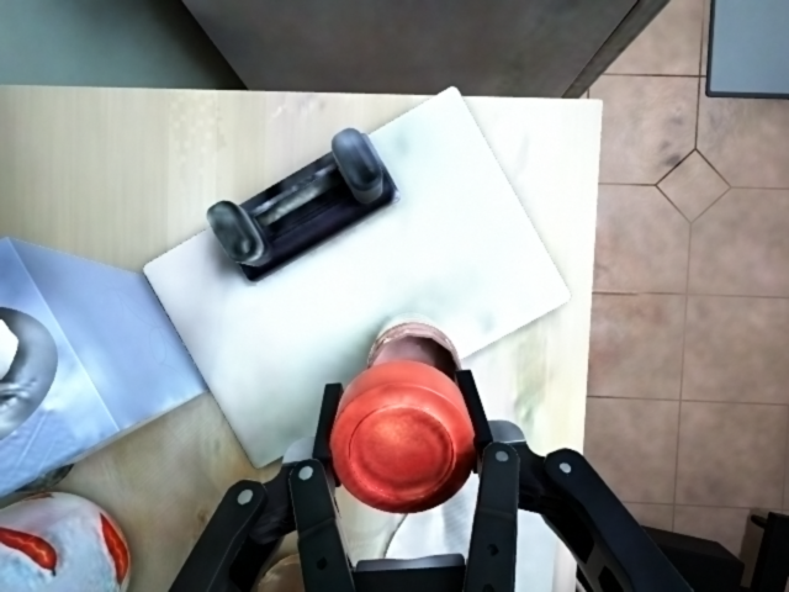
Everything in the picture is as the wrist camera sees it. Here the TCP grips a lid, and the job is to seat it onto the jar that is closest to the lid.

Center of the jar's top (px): [415, 380]
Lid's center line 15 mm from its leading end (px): [402, 444]
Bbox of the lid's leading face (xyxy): [336, 360, 468, 480]
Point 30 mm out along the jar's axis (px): [417, 400]
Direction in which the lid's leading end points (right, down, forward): [0.02, -0.19, 0.98]
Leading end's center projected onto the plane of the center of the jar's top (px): [402, 399]
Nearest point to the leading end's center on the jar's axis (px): [417, 399]

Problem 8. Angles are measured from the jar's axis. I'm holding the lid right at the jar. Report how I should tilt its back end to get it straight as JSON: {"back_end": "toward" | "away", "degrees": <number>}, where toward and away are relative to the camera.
{"back_end": "toward", "degrees": 10}

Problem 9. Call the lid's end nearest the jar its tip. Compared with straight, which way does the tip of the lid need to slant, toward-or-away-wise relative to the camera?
Away from the camera

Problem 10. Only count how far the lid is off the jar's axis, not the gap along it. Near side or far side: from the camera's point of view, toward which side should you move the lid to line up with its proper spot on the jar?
Near side

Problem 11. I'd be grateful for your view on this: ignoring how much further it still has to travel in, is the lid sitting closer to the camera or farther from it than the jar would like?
farther
